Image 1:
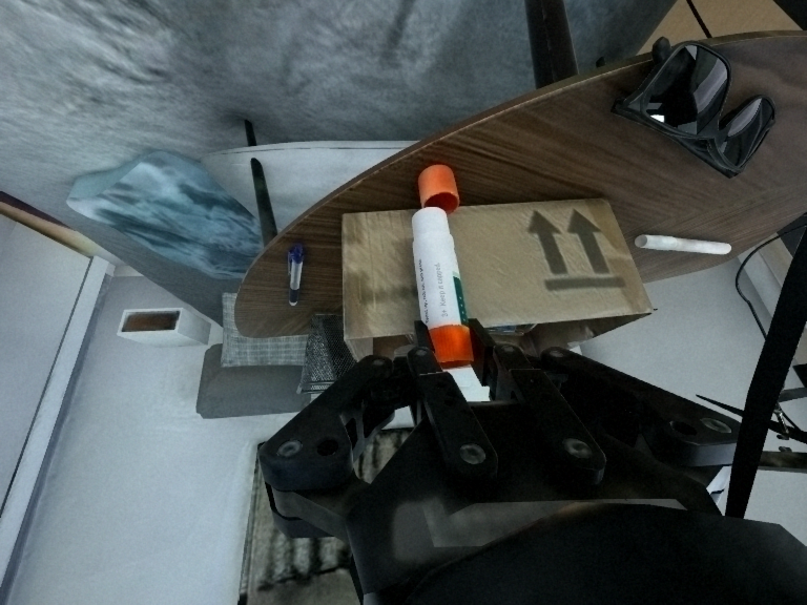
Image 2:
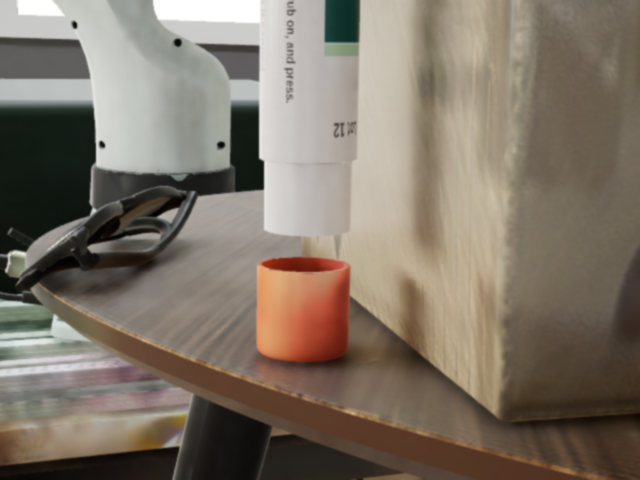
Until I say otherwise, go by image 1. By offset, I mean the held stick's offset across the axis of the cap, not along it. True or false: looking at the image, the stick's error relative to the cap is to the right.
False
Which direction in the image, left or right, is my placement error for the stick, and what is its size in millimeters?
Left, 9.3 mm
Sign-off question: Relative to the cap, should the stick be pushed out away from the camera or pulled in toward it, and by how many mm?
Out away from the camera, 3.7 mm
